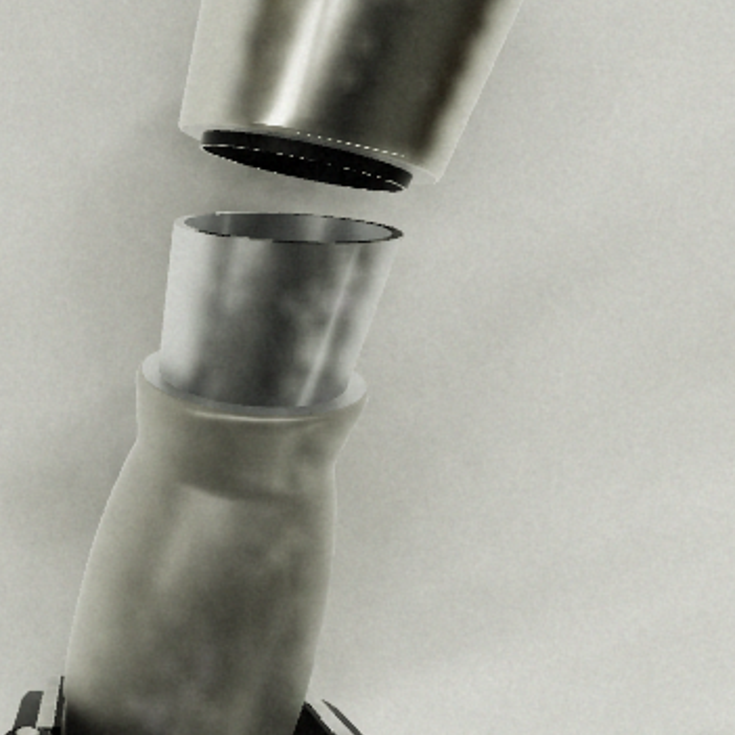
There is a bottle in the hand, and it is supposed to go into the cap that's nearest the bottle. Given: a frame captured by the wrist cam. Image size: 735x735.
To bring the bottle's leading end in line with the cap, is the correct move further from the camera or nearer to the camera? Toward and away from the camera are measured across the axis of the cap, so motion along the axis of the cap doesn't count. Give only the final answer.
further

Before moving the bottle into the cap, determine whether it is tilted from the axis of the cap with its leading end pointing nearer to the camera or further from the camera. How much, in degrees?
nearer, 6 degrees

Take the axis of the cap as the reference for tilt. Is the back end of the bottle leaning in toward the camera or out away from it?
away

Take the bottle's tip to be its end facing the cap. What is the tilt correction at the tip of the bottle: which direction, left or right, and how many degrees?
Right, 7°

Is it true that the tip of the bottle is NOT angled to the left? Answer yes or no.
no

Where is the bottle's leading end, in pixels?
(284, 225)

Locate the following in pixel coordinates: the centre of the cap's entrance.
(300, 169)

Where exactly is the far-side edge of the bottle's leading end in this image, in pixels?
(287, 213)

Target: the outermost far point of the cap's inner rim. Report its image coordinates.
(298, 177)

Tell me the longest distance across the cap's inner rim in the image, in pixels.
206 px

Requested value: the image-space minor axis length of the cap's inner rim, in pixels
20 px

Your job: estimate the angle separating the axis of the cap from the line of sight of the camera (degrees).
86 degrees

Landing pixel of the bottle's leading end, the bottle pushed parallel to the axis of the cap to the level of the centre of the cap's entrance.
(307, 154)
